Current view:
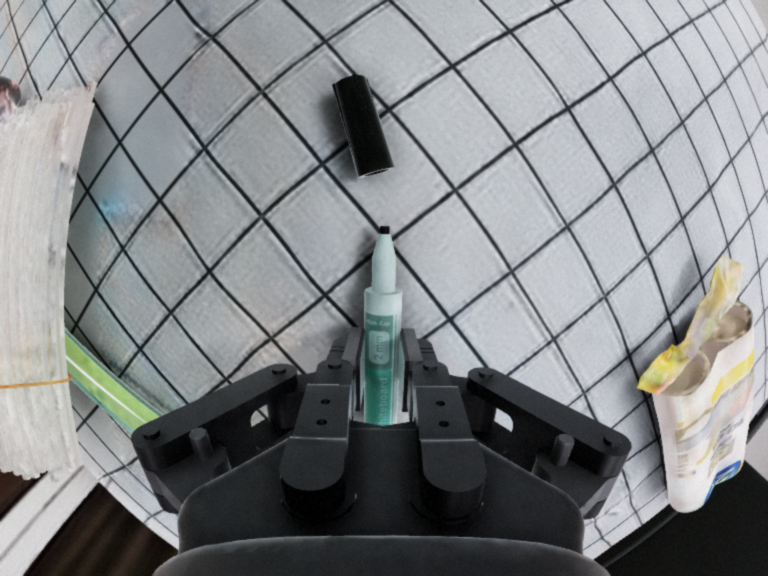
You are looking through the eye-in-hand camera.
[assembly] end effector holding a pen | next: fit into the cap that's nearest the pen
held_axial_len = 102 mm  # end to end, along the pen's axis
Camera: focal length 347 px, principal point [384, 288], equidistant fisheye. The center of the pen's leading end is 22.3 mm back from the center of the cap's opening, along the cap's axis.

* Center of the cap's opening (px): [376, 172]
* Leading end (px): [384, 226]
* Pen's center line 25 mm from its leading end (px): [383, 285]
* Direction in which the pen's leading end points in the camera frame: [0.02, -0.97, -0.23]
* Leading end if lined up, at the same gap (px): [391, 224]
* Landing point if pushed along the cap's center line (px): [370, 174]
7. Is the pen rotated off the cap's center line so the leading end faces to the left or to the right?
Right
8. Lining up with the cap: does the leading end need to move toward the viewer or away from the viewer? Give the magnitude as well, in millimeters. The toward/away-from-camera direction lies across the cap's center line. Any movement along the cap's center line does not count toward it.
Hard to tell from this view: somewhere between 4.0 mm toward and 16.0 mm away. I'd look again from closer, or from another side.
